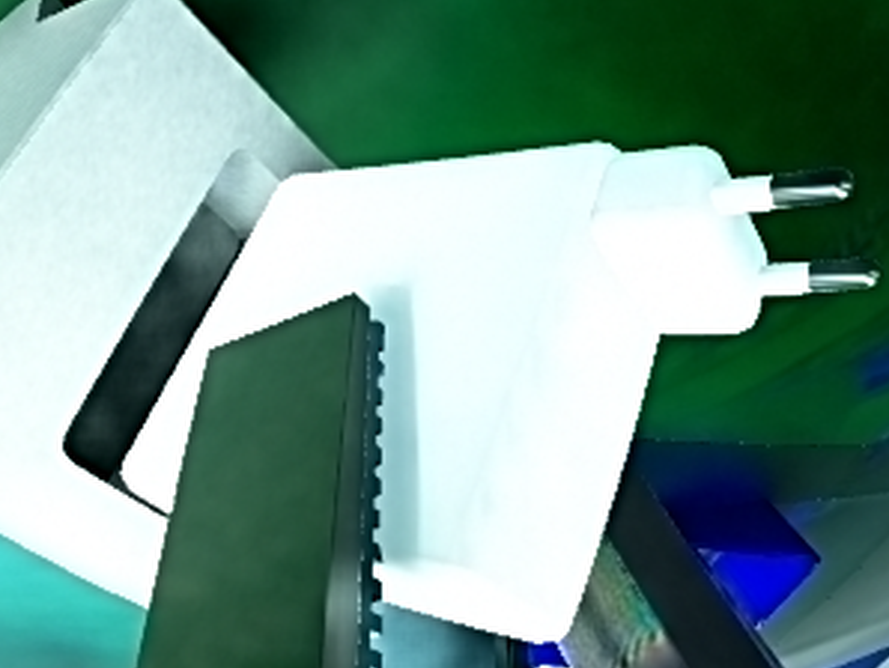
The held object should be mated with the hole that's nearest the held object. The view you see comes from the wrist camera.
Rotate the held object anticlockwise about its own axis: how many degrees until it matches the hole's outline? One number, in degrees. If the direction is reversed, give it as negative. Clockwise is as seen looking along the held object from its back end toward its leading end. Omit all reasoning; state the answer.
+1
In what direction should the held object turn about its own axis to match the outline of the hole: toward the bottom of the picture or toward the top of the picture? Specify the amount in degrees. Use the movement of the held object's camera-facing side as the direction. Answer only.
down, 1°
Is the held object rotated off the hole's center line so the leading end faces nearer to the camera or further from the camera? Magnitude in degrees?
nearer, 1°
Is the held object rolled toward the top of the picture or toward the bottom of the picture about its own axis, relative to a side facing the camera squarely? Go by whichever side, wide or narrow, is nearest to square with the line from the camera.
up
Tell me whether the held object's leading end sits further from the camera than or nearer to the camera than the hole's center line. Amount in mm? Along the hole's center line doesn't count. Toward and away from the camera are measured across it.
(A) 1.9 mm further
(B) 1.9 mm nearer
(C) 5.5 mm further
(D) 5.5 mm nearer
C
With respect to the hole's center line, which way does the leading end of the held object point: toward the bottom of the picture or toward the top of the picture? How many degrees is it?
0°
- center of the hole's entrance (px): [210, 334]
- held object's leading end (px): [251, 357]
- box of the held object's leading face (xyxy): [111, 175, 363, 542]
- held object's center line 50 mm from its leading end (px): [508, 384]
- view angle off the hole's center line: 36°
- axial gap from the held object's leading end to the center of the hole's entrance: 4.7 mm
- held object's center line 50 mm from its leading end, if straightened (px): [503, 386]
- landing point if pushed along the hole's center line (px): [234, 355]
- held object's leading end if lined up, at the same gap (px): [227, 336]
